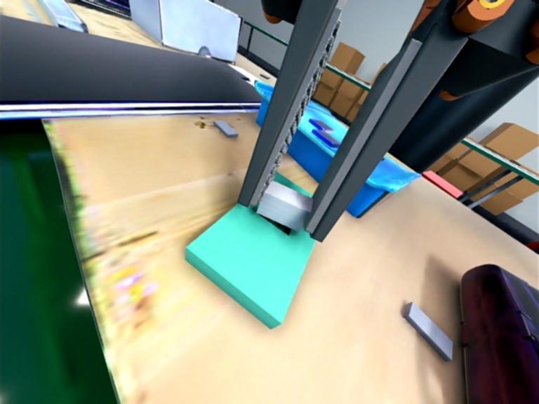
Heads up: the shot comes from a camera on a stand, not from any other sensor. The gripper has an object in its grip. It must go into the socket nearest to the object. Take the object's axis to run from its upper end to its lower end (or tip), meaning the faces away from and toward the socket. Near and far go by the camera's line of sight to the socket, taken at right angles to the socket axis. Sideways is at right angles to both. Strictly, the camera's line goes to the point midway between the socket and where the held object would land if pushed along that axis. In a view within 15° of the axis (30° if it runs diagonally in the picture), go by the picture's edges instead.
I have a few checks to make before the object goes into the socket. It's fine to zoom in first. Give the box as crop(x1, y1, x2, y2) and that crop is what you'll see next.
crop(230, 160, 330, 260)
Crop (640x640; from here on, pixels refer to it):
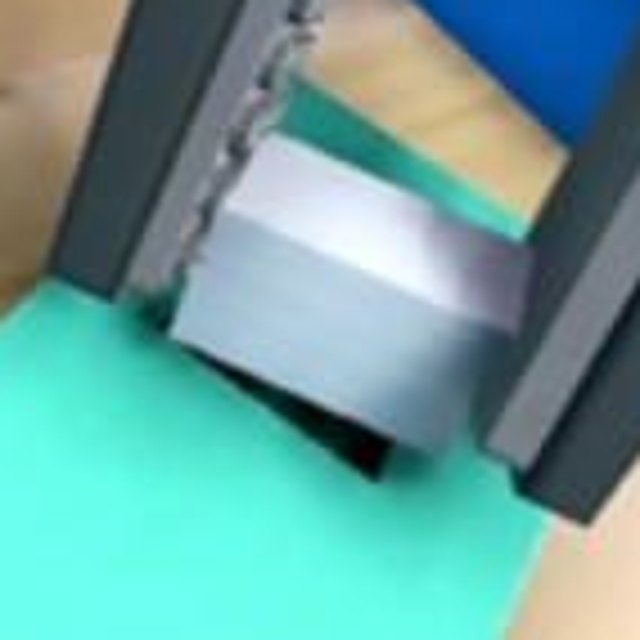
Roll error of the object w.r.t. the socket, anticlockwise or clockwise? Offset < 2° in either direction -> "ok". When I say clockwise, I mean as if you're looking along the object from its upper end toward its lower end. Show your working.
Across its lower end, its midline runs from x=191, y=291 to x=451, y=410
Matched to the socket, that would run from x=202, y=276 to x=444, y=428
So it's rolled about 12° anticlockwise
=> anticlockwise
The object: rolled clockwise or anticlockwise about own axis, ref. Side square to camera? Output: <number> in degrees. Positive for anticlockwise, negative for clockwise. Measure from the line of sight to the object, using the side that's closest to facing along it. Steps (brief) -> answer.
Across its lower end, its midline runs from x=191, y=291 to x=451, y=410
Square to the camera, that would run from x=195, y=284 to x=449, y=418
So it's rolled about 5° anticlockwise
=> 5
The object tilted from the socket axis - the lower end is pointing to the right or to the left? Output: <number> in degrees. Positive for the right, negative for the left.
3
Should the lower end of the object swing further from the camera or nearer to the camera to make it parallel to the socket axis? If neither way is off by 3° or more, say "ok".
ok
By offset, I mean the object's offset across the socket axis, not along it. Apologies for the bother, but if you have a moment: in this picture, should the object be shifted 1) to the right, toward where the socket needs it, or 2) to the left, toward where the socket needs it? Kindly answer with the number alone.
2
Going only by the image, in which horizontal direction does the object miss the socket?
Rightward
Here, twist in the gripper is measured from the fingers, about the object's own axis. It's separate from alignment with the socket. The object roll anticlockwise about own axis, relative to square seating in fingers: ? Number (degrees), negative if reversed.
1
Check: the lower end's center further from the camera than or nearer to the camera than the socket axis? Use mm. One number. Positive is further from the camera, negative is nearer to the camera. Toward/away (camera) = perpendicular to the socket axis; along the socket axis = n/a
-2.1
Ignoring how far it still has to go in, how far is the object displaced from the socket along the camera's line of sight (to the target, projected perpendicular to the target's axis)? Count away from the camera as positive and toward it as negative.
-2.1 mm
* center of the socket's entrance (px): x=288, y=356
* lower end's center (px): x=321, y=350
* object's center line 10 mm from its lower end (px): x=375, y=248
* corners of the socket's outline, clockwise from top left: x=136, y=315, x=210, y=243, x=431, y=396, x=377, y=485
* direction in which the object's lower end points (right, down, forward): [-0.31, 0.71, 0.63]
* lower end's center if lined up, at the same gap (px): x=310, y=321
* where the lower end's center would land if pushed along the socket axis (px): x=298, y=386
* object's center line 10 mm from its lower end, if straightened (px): x=381, y=255
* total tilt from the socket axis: 4°
